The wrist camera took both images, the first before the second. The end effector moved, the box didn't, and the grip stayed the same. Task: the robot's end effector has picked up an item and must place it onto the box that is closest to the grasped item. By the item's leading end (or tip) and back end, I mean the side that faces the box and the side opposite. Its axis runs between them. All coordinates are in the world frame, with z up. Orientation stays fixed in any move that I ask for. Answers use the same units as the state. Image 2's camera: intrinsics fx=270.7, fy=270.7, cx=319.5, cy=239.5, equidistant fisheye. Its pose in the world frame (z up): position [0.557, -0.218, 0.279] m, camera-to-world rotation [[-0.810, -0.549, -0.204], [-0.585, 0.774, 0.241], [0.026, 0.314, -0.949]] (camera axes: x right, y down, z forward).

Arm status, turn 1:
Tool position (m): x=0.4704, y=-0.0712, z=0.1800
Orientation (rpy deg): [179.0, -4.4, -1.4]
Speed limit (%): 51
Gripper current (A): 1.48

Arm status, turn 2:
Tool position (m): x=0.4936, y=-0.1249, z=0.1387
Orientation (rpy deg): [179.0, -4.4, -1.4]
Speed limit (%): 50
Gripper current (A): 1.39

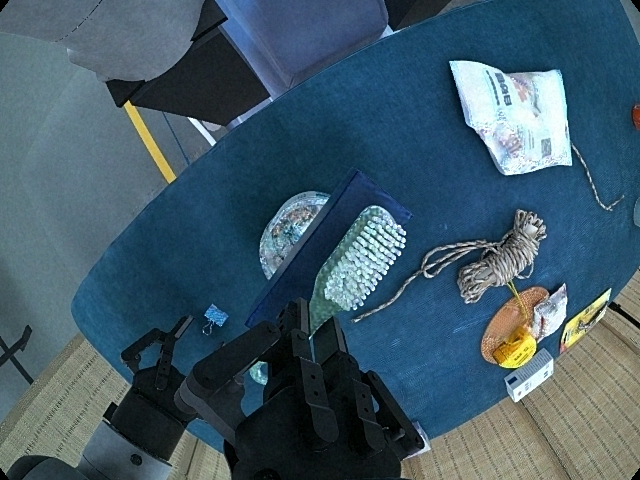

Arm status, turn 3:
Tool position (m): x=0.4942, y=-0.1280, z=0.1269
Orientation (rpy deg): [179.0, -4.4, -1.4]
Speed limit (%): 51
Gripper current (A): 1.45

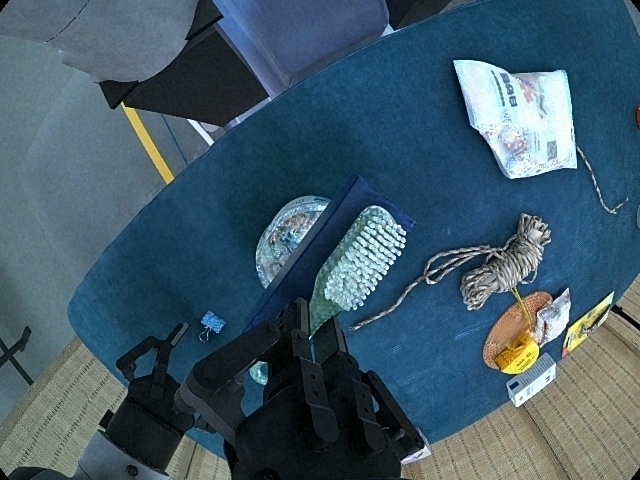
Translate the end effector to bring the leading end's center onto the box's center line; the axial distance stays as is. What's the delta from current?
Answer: x=0.0041, y=-0.0100, z=0.0000
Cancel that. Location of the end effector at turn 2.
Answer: x=0.4936, y=-0.1249, z=0.1387
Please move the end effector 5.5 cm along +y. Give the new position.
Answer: x=0.4942, y=-0.0730, z=0.1269
